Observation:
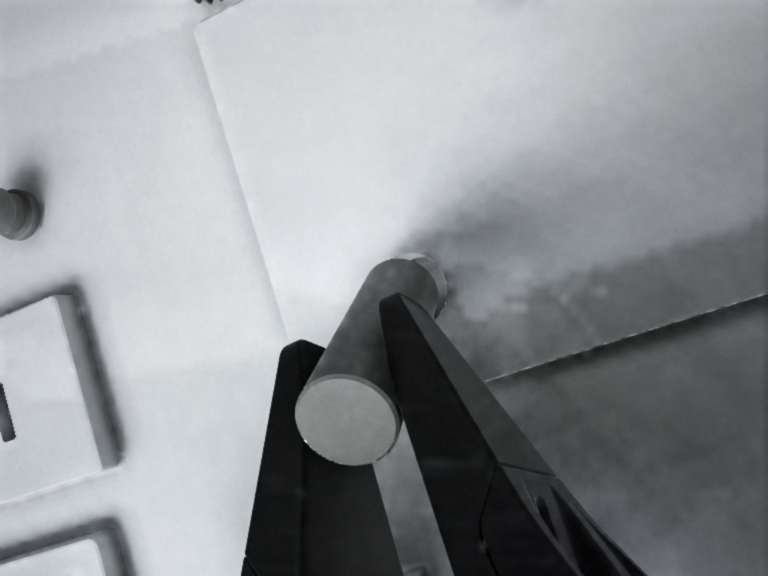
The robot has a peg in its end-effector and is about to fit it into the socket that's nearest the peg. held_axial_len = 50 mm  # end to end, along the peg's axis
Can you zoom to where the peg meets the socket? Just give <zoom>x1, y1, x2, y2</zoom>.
<zoom>110, 110, 550, 550</zoom>
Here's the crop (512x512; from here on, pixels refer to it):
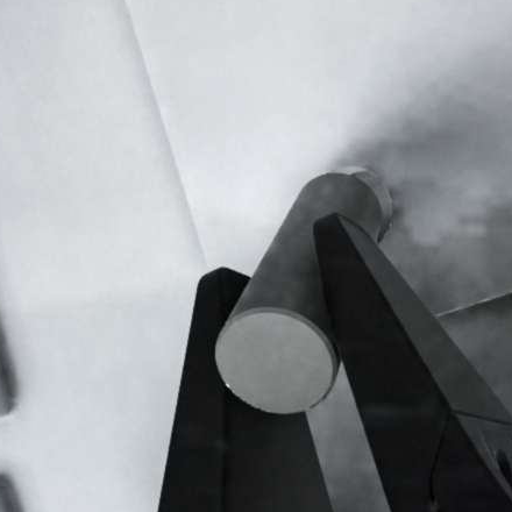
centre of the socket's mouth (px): (349, 210)
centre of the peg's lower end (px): (338, 213)
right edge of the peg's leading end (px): (382, 211)
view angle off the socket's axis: 15°
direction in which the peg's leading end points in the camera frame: [0.19, -0.38, 0.90]
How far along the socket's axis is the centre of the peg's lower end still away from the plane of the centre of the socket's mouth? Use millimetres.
Can't tell exactly when looking along the axis: about 0 to 15 mm. A look from the side would help.
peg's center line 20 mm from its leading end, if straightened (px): (305, 211)
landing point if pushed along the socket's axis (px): (348, 213)
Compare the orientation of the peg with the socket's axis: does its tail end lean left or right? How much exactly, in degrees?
4° right
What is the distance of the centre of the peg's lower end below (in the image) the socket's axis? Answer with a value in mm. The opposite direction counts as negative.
0.6
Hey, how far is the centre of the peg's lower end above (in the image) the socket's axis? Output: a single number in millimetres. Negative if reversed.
-0.6
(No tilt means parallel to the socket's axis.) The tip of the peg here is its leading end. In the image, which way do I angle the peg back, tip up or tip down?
Tip down
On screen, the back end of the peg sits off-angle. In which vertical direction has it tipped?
Down
